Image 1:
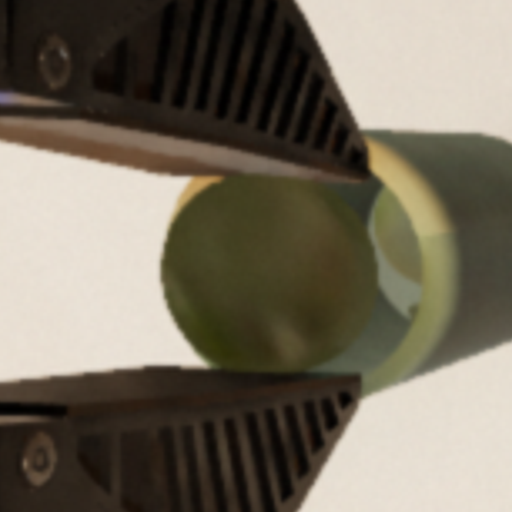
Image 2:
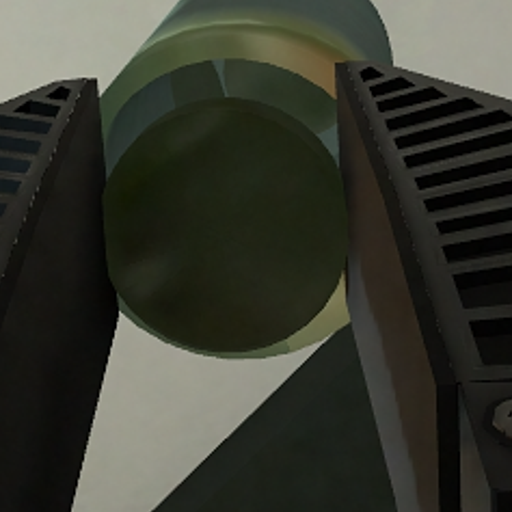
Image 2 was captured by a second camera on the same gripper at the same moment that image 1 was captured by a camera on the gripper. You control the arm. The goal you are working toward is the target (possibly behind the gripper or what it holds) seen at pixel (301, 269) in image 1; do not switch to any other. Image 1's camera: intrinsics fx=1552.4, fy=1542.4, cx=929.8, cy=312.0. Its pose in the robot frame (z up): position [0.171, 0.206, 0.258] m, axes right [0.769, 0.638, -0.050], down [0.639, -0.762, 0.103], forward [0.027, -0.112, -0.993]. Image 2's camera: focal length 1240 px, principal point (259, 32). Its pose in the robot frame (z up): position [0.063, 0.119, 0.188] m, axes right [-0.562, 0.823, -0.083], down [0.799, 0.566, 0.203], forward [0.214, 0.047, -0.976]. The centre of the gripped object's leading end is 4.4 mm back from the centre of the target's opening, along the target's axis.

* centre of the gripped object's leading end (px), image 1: (283, 272)
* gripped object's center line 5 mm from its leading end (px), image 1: (263, 275)
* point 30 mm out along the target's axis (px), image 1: (181, 289)
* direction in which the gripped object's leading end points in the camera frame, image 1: [0.10, -0.11, 0.99]
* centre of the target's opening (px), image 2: (234, 202)
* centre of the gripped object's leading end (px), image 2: (229, 214)
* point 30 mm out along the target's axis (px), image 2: (198, 318)
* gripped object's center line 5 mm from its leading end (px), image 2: (223, 229)
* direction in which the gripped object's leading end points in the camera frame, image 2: [0.10, -0.15, 0.98]
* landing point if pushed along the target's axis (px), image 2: (233, 201)
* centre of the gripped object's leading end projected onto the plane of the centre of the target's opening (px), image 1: (299, 269)

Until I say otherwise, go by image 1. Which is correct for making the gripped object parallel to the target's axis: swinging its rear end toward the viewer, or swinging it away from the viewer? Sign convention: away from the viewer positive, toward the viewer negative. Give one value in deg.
-3

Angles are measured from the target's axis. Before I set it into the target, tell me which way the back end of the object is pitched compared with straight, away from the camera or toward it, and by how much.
Away from the camera by 3°

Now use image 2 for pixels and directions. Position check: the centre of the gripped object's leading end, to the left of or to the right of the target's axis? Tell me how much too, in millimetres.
0.1 mm left
